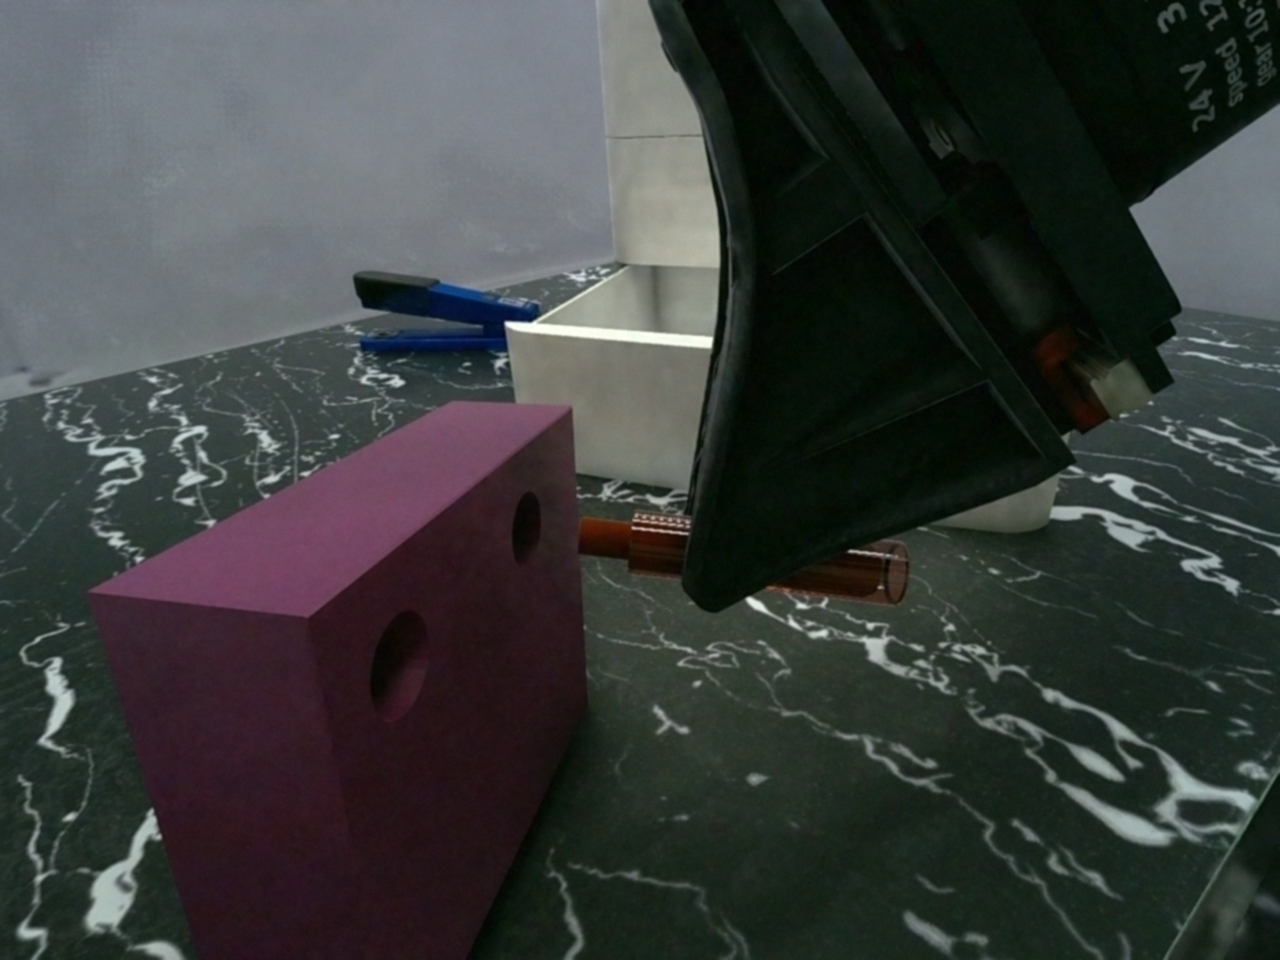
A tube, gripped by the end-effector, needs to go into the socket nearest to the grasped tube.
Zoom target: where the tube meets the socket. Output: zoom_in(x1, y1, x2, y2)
zoom_in(480, 330, 770, 620)
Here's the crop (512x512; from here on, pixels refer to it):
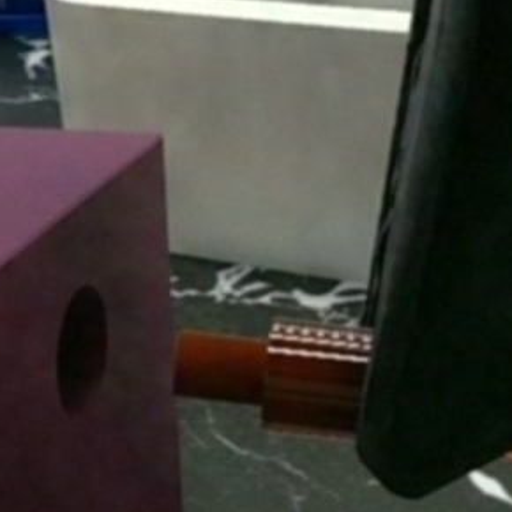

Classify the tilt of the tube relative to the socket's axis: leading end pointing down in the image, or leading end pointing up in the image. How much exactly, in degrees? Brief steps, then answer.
Leading end at [177, 363]
20 mm back along its center line: [322, 380]
If it were straight, that would be at [321, 374]
The difference has a component of 6.1 px down in the image
At about 7.43 px/mm, that's 6.1 / 7.43 = 0.8 mm
Its back end leans asin(0.8 / 20) = 2° that way, so its leading end points up in the image
Answer: Up, 2°

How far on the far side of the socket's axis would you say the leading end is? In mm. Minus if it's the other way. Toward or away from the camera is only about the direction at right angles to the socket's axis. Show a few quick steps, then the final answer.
Leading end at [177, 363], socket at [83, 352]
Gap along the axis ≈ 15.1 mm
Pushed straight in, it lands at [73, 354]
Its miss has a component of 9.2 px closer to the camera
Scale that way ≈ 2.61 px/mm
Offset = 9.2 / 2.61 = 3.5 mm
Answer: -3.5

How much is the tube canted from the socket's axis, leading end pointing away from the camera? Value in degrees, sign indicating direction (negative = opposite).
-13
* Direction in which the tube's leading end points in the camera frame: [-0.99, -0.12, 0.00]
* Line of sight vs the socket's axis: 69°
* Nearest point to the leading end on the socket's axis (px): [185, 360]
